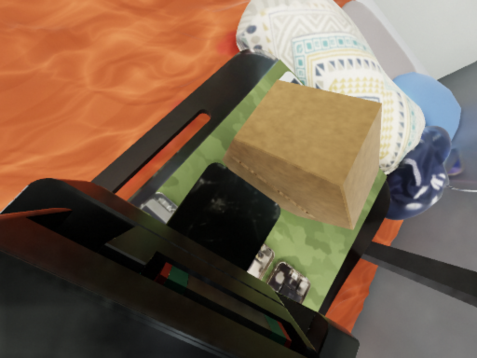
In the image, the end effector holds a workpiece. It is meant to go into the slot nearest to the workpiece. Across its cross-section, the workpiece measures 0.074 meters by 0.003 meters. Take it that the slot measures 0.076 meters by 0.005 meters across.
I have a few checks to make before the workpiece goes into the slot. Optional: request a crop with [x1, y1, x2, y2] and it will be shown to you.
[160, 70, 380, 290]
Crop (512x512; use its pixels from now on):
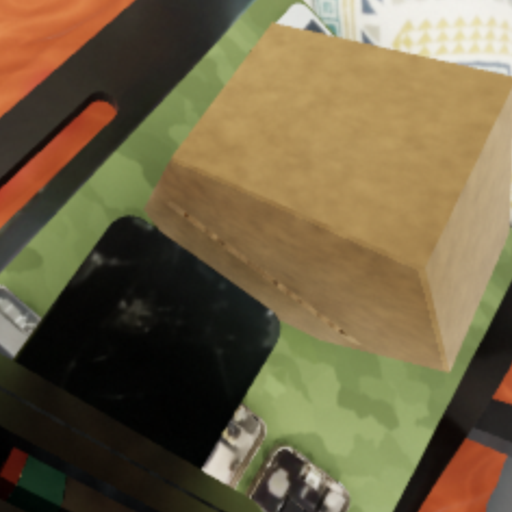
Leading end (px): (209, 266)
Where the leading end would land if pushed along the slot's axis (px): (222, 247)
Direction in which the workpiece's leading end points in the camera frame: [0.55, -0.82, 0.14]
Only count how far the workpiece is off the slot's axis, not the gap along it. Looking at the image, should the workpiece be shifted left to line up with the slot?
No
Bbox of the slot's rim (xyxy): [182, 212, 349, 335]
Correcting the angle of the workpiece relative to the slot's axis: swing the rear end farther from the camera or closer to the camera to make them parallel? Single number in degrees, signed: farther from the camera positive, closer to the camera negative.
-4
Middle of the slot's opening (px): (268, 277)
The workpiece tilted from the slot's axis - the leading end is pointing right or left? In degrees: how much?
0°
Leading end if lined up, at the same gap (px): (256, 297)
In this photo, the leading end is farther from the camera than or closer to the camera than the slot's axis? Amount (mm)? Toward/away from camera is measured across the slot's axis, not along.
Unclear from this view: probably between 6.0 mm closer and 5.0 mm farther. I'd look again from closer, or from another side.
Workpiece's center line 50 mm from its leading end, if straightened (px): (128, 391)
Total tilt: 4°
